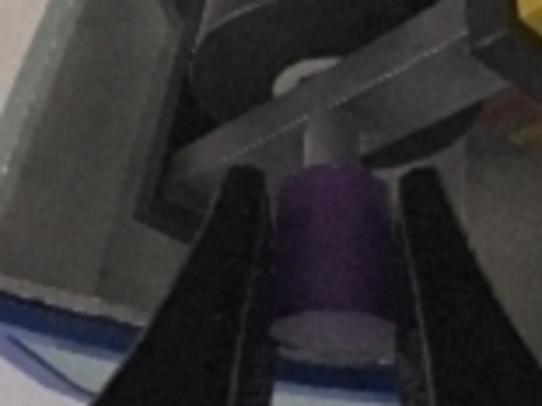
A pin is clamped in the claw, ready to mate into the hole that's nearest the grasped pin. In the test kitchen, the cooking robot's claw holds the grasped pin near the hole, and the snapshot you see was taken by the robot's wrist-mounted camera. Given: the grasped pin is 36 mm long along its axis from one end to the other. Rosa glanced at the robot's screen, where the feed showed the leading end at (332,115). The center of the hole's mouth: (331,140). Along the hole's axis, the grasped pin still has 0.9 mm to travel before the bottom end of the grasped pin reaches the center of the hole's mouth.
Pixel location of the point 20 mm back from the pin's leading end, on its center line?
(332,228)
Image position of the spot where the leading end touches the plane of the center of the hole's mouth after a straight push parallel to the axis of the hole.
(332,110)
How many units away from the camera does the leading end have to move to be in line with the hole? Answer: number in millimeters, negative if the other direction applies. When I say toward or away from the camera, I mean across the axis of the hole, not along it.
9
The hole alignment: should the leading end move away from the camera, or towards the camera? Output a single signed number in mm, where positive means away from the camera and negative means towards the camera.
9
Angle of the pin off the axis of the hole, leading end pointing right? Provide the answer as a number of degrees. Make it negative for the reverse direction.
-5
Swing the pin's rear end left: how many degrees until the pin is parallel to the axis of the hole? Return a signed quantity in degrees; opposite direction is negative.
5
